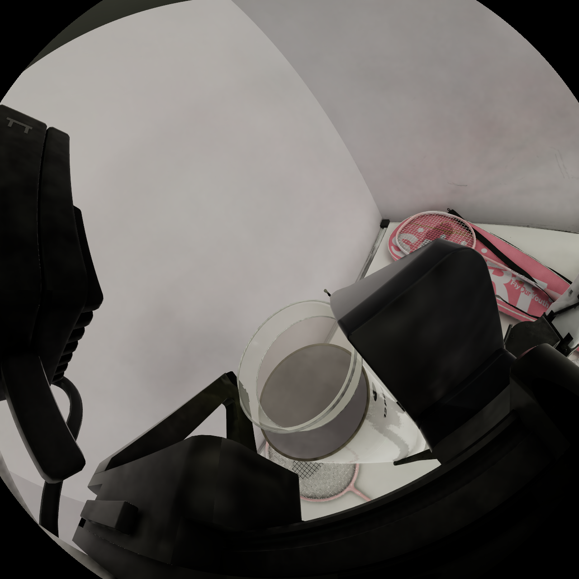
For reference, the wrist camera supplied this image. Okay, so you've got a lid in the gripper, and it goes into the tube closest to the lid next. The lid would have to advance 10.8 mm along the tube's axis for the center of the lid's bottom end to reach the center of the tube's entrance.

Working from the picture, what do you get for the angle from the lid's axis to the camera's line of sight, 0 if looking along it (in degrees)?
39°
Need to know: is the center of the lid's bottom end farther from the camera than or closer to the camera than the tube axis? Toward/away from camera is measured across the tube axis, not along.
farther
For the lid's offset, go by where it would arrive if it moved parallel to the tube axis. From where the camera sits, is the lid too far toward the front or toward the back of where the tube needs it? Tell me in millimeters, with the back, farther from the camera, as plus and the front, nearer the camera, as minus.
+4 mm
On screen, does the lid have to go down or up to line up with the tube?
Down
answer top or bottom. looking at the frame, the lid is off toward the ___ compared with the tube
top
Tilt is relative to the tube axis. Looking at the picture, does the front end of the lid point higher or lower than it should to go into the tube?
higher
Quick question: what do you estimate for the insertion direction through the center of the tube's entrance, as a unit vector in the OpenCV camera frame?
[0.55, 0.60, 0.58]
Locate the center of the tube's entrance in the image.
(307, 398)
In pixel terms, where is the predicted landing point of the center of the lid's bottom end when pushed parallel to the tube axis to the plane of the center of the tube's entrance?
(313, 377)
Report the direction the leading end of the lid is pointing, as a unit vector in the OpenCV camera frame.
[0.58, 0.56, 0.59]
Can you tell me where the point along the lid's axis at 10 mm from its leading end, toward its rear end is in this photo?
(291, 363)
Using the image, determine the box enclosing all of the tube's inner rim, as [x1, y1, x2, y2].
[260, 345, 366, 458]
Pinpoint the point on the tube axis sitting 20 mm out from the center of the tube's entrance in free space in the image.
(285, 387)
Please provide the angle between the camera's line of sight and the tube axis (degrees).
34°
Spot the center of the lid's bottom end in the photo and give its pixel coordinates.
(303, 370)
